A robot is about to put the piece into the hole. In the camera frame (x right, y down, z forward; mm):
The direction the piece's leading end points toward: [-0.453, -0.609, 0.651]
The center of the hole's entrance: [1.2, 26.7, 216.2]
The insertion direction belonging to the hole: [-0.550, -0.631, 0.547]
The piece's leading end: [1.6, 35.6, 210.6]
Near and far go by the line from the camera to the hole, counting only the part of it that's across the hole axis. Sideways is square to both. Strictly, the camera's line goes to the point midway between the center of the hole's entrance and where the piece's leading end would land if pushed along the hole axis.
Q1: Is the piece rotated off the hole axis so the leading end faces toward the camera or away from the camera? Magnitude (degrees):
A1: 7.2 deg away

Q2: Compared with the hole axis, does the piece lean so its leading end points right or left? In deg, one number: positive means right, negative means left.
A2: 4.1

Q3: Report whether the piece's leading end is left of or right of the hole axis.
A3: left
